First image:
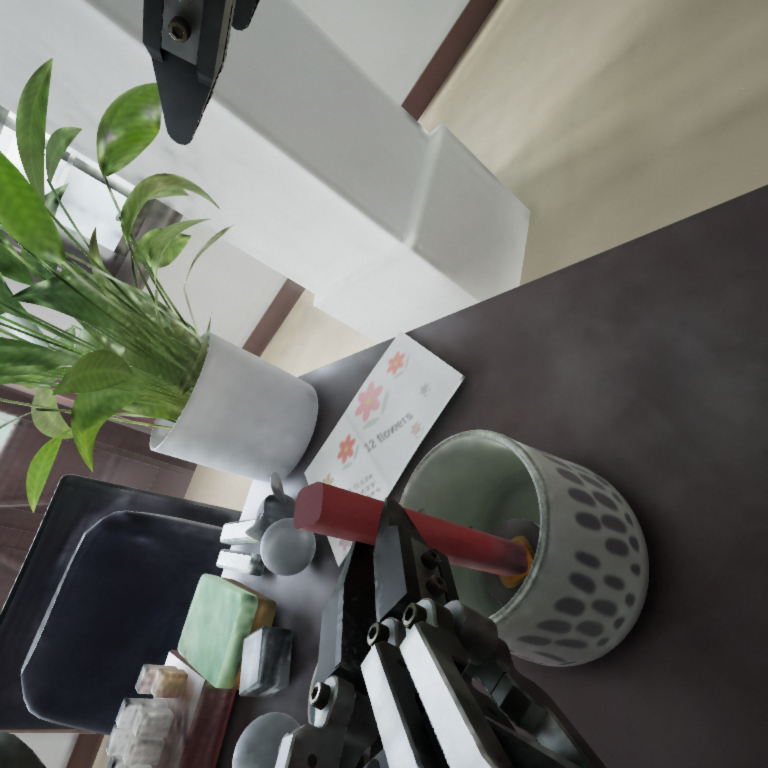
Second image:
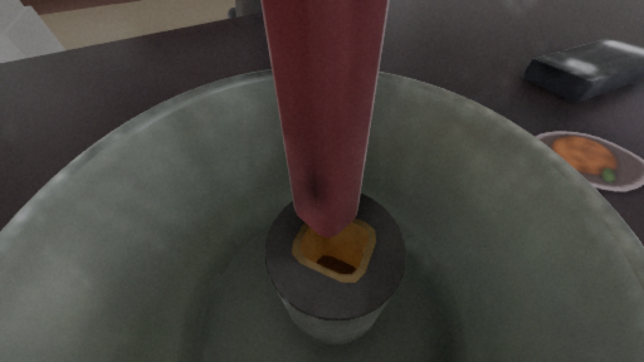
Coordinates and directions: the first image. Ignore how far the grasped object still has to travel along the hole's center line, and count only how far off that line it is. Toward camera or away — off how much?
5.8 mm toward the camera.

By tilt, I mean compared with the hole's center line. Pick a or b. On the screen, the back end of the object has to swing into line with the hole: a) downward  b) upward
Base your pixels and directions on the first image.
b

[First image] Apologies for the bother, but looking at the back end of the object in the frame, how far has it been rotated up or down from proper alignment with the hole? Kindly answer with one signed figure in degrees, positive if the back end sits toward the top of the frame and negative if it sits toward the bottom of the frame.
-1.8°

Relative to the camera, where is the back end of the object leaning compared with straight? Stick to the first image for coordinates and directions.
Toward the camera

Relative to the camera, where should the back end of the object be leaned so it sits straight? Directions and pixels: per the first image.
Away from the camera

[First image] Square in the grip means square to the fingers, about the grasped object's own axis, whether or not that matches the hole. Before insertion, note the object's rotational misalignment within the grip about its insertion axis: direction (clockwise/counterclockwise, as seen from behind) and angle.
Clockwise, 31.4°

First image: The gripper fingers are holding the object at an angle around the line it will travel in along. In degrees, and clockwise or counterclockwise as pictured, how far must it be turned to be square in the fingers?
31.4 degrees, counterclockwise

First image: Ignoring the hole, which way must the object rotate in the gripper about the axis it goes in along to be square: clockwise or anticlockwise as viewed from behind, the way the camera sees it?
anticlockwise

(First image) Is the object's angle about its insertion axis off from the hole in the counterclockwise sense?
No.

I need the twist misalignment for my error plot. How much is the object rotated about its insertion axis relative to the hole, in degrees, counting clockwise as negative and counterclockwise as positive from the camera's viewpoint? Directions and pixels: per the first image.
-20.3°

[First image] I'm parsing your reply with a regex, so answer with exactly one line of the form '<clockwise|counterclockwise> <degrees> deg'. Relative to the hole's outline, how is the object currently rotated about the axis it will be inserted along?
clockwise 20.3 deg
